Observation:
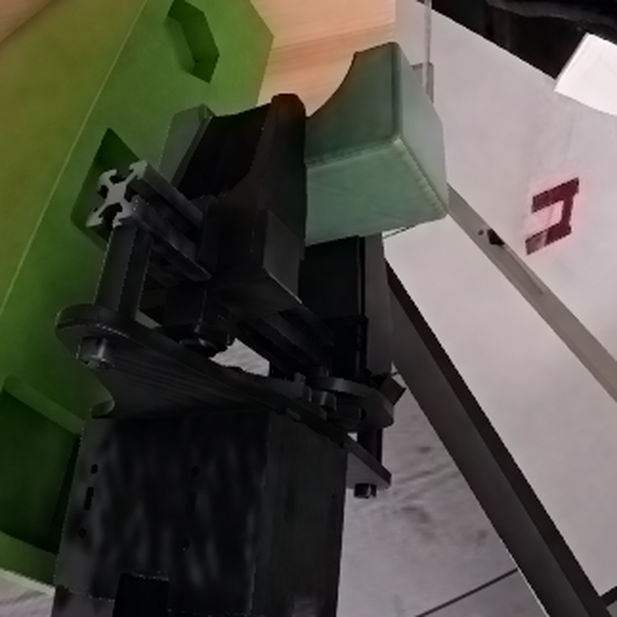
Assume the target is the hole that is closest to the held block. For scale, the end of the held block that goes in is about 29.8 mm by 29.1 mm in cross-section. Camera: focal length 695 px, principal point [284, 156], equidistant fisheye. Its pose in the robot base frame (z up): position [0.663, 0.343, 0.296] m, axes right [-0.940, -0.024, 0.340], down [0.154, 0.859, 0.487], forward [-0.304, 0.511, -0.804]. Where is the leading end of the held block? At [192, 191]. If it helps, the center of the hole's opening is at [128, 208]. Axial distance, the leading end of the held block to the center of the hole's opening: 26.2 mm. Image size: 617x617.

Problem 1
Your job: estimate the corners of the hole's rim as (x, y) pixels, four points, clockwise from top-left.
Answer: [108, 125], [177, 200], [149, 292], [68, 219]
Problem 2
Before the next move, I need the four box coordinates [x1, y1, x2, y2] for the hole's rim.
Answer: [68, 125, 177, 292]
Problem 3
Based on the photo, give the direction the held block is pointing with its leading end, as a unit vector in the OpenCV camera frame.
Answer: [-0.87, 0.25, 0.43]
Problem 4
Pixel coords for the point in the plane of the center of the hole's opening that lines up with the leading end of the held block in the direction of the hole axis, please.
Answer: [117, 211]
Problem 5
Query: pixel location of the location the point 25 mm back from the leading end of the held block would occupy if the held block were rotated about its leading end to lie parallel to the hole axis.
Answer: [277, 168]
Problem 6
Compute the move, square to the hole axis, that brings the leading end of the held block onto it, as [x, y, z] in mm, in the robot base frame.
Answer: [-3.4, 1.8, -3.1]
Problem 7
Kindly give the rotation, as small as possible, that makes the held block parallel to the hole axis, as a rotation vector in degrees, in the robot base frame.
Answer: [0, 1, 0]
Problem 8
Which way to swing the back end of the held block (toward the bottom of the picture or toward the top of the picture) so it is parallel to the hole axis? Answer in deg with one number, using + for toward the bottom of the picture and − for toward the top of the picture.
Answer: 0
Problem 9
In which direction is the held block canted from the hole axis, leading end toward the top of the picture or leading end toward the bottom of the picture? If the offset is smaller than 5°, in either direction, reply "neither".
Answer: neither
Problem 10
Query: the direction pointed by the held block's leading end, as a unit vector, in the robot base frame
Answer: [0.72, 0.45, -0.52]
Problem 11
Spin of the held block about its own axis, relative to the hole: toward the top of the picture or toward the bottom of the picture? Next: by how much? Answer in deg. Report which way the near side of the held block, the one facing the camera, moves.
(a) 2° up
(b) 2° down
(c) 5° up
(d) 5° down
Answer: d
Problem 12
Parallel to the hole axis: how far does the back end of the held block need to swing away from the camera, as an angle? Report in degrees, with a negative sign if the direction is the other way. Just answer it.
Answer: -1
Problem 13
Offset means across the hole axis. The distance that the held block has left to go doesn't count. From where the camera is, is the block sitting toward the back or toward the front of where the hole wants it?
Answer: front
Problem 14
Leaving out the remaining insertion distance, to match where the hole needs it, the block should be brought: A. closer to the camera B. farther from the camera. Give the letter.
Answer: B
